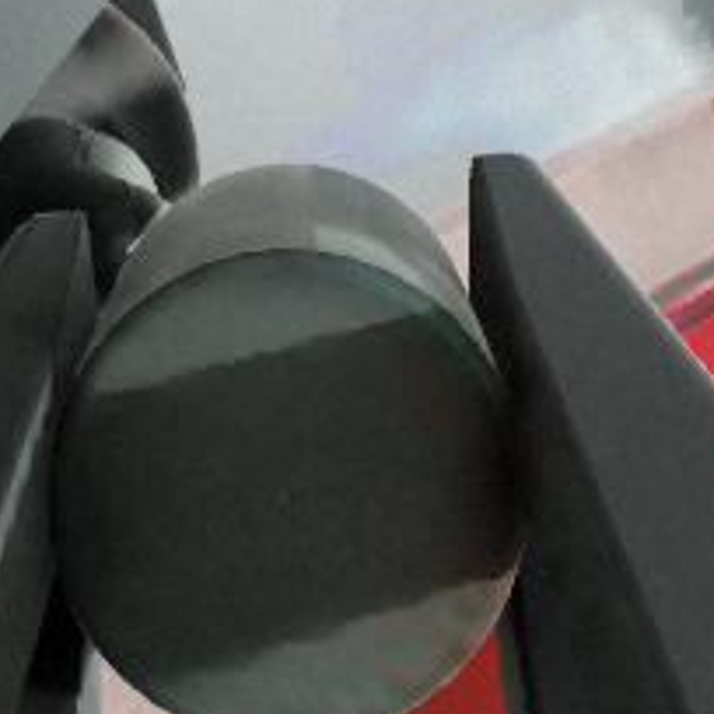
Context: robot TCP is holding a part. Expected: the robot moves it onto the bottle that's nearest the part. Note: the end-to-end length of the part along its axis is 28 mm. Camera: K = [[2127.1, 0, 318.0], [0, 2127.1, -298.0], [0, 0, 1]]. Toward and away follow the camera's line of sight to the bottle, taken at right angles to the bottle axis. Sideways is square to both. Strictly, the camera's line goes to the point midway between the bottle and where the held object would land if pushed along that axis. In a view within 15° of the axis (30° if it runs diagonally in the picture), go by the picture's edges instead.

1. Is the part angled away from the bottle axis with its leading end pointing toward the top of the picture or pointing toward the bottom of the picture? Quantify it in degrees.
11° up
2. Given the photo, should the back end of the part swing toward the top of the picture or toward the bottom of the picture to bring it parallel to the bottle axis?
up
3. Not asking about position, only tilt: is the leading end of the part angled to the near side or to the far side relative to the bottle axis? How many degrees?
20° to the far side
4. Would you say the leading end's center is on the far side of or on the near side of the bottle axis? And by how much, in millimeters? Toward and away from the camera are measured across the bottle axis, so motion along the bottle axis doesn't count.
0.6 mm to the far side
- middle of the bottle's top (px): (123,253)
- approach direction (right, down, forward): [-0.39, 0.06, 0.92]
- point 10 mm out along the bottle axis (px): (171,280)
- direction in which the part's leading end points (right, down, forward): [-0.01, 0.08, 1.00]
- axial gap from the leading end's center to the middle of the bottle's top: 28.7 mm
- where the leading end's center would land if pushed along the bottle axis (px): (129,258)
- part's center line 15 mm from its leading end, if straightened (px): (403,415)
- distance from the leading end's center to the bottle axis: 0.6 mm
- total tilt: 22°
